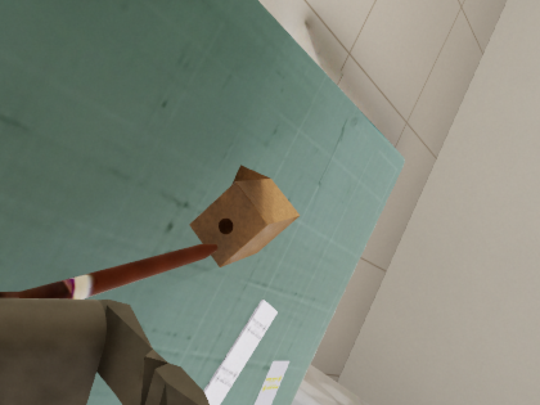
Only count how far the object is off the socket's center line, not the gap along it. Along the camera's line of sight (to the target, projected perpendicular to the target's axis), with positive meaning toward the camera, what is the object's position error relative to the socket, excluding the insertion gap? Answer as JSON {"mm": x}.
{"mm": -3.0}

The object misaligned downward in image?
Yes
